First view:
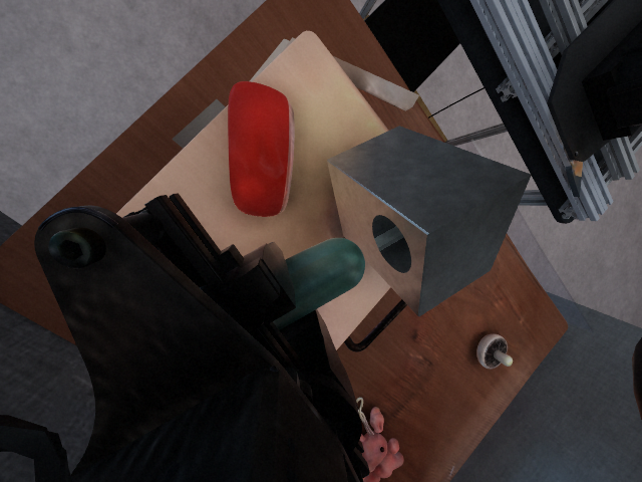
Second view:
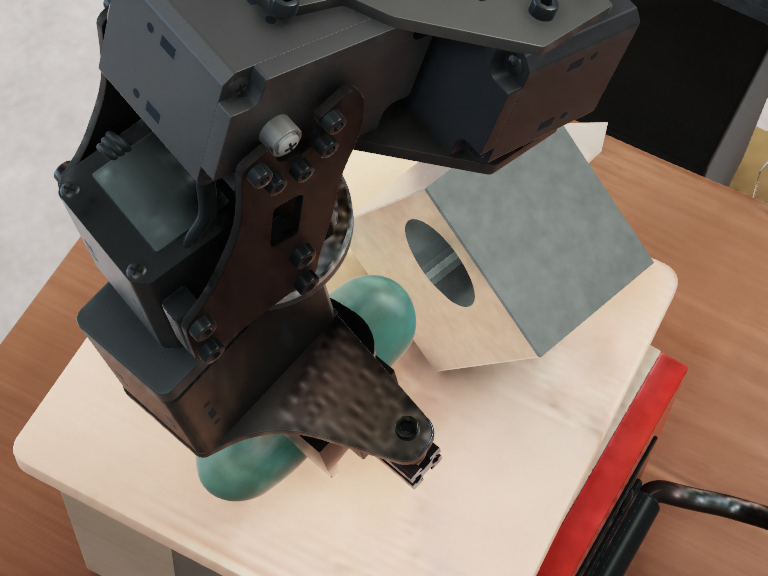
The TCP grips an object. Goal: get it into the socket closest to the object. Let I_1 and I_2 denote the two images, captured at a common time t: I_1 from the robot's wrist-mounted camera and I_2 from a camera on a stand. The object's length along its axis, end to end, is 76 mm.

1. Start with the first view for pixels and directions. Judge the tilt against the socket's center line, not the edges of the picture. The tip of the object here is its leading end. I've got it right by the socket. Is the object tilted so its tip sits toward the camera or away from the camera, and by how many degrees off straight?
Tip toward the camera, 13°

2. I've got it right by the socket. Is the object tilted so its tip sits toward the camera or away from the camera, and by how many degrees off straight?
Tip toward the camera, 13°

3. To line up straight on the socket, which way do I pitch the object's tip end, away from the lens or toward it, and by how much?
Away from the lens, 13°

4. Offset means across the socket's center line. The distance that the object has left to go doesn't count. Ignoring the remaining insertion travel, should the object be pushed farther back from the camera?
No.

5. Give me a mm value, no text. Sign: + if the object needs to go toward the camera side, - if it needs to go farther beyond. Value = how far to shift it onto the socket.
1.9

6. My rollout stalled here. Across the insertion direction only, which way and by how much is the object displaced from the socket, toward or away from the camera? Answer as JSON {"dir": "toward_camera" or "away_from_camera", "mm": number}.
{"dir": "away_from_camera", "mm": 1.9}

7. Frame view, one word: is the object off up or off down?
up

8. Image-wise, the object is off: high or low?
High

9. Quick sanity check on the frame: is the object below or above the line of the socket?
Above
